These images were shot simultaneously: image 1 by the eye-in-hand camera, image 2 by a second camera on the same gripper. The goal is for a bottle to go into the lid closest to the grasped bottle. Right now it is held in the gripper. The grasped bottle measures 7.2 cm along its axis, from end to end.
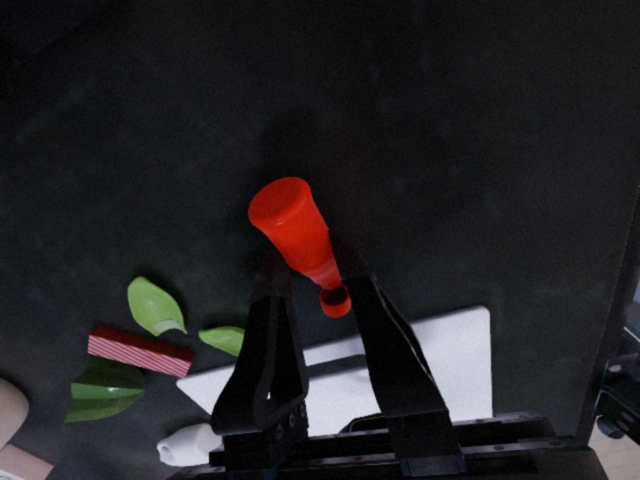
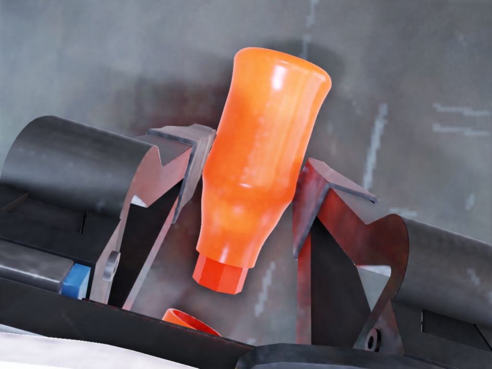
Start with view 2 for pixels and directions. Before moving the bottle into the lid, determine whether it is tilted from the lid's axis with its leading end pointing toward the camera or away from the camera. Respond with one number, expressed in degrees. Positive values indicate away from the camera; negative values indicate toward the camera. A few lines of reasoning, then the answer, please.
If it were straight, the bottle would be seen about 86° from end-on
It's seen about 75° from end-on
Its rear end leans 86 - 75 = 11° toward the camera, so its leading end points away from the camera
So: 11
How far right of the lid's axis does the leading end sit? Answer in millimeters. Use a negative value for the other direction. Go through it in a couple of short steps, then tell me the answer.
Leading end at [216, 284], lid at [197, 324]
Gap along the axis ≈ 13.3 mm
Pushed straight in, it lands at [195, 322]
Its miss has a component of 2.6 px left
Scale that way ≈ 3.26 px/mm
Offset = 2.6 / 3.26 = 0.8 mm
So: -0.8
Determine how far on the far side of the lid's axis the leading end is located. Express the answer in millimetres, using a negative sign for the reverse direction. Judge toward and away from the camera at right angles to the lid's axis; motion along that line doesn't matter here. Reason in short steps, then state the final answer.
View 2: leading end at [216, 284], lid at [197, 324]
View 1: leading end at [330, 279], lid at [334, 294]
Let g be the gap along the axis, d the offset away from view 2's camera, and s the offset to the right in view 2
s ≈ -0.8 mm
In view 2 it looks 13.3 mm out along the axis: 0.99 g + 0.15 d = 13.3
In view 1 it looks 9.7 mm out along the axis: 0.65 g + 0.75 d - 0.15 s = 9.7
Solving: g = 13.2 mm, d = 1.3 mm
So: 1.3
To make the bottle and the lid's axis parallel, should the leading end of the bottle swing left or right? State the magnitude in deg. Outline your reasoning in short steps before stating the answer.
Leading end at [216, 284]
50 mm back along its center line: [264, 130]
If it were straight, that would be at [293, 147]
The difference has a component of 32.6 px left
At about 3.18 px/mm, that's 32.6 / 3.18 = 10.3 mm
Its rear end leans asin(10.3 / 50) = 12° that way, so its leading end points right
So: left, 12 deg
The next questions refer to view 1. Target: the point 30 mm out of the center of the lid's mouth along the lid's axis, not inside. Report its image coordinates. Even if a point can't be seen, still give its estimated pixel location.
[328, 261]
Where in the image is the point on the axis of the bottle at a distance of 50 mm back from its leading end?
[296, 228]
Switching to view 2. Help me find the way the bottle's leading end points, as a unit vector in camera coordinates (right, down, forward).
[-0.30, 0.95, 0.07]
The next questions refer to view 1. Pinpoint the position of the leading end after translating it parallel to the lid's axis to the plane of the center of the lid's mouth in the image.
[333, 292]
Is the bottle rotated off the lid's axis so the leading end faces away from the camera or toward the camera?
away
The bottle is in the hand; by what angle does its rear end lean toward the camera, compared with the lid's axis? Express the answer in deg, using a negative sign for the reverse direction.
9
